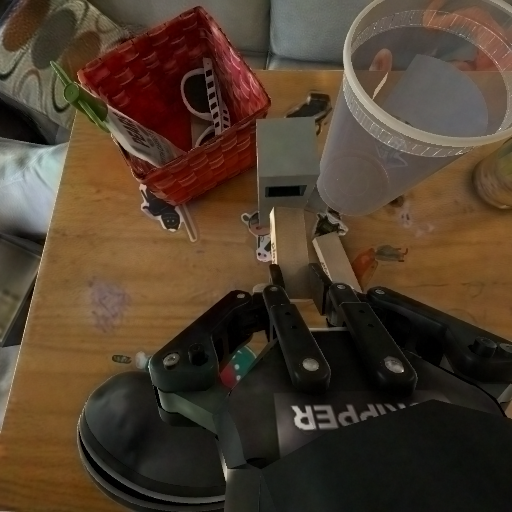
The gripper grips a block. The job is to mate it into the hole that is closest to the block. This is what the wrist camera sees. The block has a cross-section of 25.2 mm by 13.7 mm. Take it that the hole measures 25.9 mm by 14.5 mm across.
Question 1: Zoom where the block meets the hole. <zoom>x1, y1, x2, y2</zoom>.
<zoom>190, 140, 380, 330</zoom>
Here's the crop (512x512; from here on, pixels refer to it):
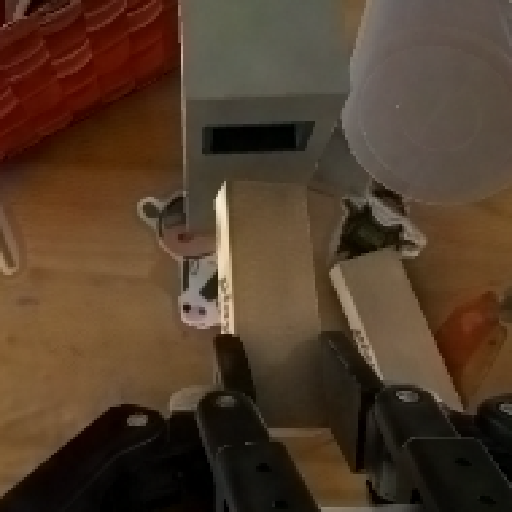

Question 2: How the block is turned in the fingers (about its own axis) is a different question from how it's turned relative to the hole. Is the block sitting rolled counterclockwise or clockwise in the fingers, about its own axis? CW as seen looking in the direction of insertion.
clockwise

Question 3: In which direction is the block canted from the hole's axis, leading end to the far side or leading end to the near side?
far side

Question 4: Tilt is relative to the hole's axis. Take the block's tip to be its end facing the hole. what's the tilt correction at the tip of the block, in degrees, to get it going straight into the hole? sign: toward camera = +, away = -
+8°

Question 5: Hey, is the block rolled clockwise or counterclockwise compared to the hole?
clockwise

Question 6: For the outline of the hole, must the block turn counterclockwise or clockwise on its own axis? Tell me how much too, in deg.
12° counterclockwise

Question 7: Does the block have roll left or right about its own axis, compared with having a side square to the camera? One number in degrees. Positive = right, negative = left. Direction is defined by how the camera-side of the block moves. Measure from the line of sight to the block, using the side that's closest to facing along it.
20

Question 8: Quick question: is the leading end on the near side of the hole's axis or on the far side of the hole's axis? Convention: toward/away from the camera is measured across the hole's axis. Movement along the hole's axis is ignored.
far side

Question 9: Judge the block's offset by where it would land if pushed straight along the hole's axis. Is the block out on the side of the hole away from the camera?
Yes

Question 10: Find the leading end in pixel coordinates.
[258, 192]

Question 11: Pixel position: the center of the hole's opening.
[256, 139]

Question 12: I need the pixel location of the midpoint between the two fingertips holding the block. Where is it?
[275, 365]

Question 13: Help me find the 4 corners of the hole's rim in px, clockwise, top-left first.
[212, 128], [305, 124], [296, 149], [210, 152]

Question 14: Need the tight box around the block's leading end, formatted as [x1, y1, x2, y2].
[214, 177, 305, 207]

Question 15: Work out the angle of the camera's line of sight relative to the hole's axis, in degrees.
62

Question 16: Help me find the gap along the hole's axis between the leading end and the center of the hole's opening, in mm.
10.2

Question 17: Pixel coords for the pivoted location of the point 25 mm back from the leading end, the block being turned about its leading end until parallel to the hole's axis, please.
[264, 270]

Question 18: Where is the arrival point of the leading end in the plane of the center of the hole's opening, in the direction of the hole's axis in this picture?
[256, 162]
